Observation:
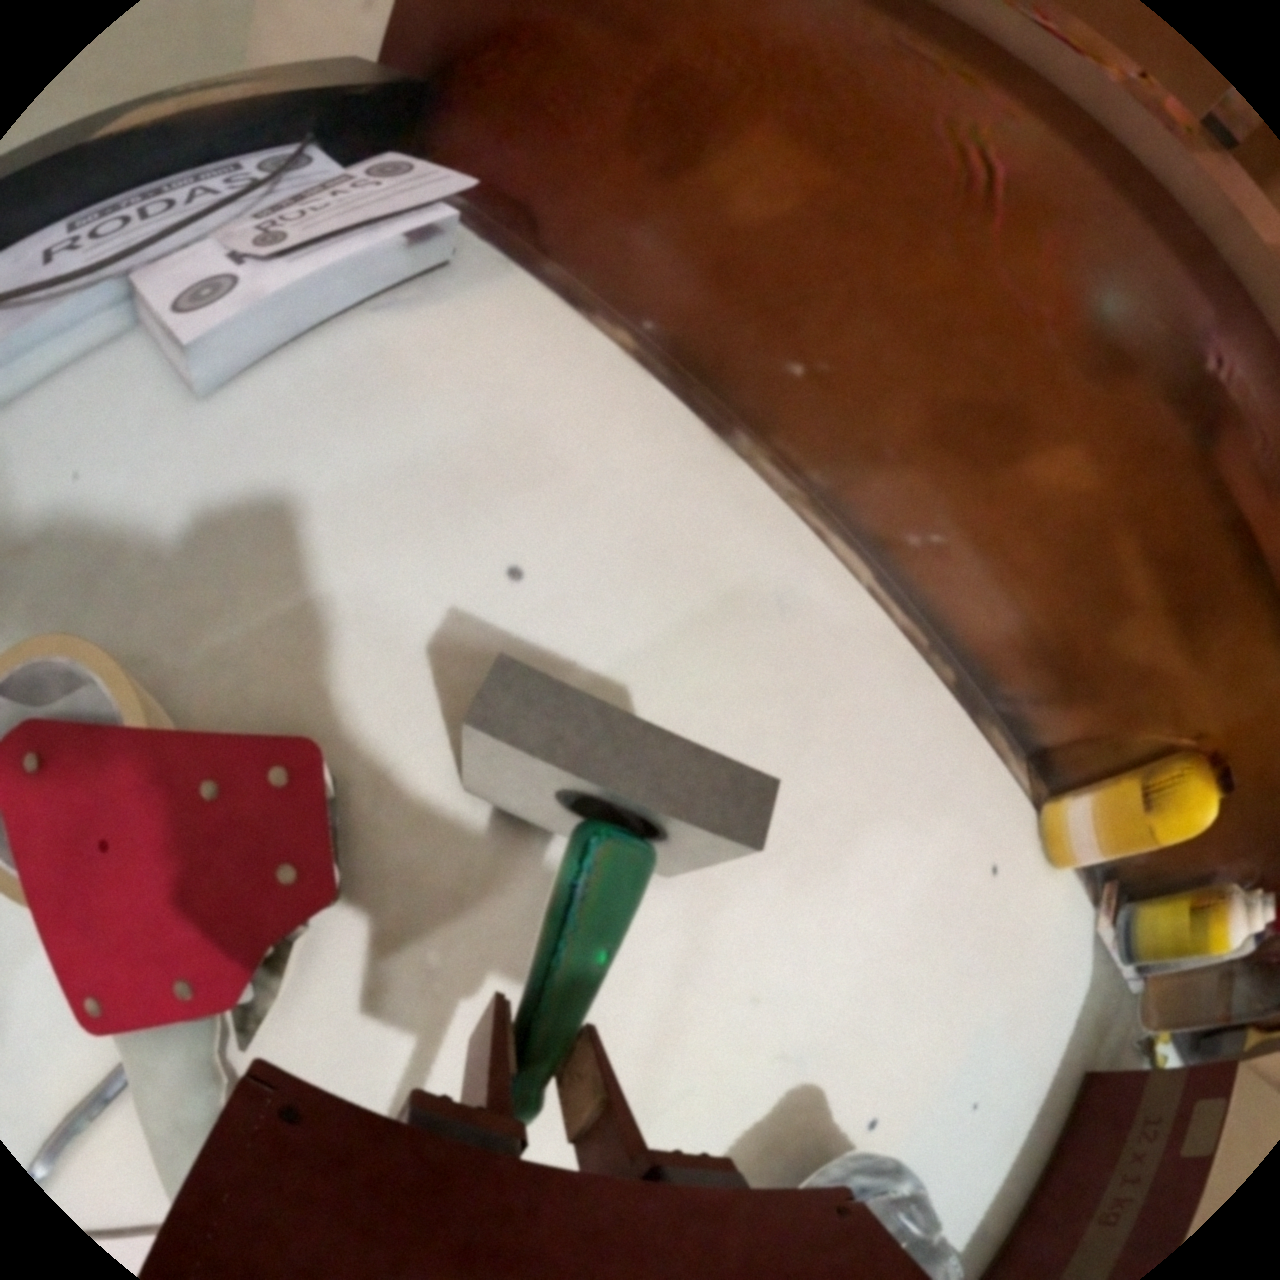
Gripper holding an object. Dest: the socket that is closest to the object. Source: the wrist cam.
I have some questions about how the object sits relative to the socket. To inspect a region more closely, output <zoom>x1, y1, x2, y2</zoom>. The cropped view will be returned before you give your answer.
<zoom>450, 740, 900, 1190</zoom>
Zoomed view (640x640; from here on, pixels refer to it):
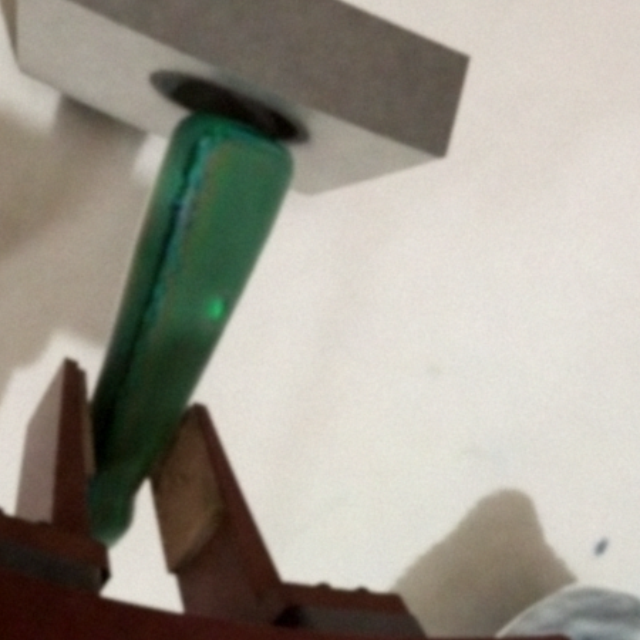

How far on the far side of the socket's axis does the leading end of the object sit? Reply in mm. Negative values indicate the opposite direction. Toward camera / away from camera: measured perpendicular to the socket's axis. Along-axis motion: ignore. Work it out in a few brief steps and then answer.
Leading end at (240, 134), socket at (229, 110)
Gap along the axis ≈ 2.6 mm
Pushed straight in, it lands at (244, 124)
Its miss has a component of 8.3 px farther from the camera
Scale that way ≈ 1.06 px/mm
Offset = 8.3 / 1.06 = 7.8 mm
Final answer: 7.8

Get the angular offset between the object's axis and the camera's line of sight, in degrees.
77

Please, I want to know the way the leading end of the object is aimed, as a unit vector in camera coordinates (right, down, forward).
[0.32, -0.78, 0.54]

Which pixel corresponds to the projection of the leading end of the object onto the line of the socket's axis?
(225, 120)
